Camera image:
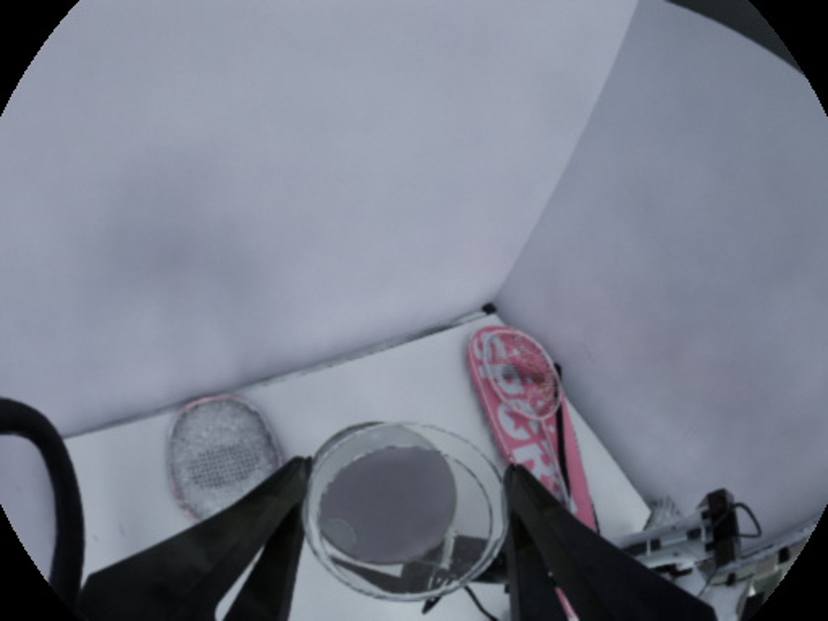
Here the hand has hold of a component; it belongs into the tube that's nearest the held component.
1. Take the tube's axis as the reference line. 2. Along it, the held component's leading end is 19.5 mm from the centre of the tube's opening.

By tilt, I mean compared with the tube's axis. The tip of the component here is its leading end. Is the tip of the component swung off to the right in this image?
Yes.
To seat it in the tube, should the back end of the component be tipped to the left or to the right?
right
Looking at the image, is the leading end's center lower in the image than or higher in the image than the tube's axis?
lower
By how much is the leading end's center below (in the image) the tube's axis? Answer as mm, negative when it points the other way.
13
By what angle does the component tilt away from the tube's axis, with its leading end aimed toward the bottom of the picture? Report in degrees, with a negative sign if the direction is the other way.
12
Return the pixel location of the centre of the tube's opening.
(384, 490)
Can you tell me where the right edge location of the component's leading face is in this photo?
(491, 507)
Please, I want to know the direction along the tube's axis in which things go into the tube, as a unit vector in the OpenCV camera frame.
[-0.27, 0.69, 0.67]
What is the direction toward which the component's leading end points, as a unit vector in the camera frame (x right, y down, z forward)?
[-0.03, 0.85, 0.53]
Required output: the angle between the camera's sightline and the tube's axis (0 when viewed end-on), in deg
16
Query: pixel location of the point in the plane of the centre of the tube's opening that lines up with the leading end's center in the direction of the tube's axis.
(392, 521)
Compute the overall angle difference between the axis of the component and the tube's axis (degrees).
19
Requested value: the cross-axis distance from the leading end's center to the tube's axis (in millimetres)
14
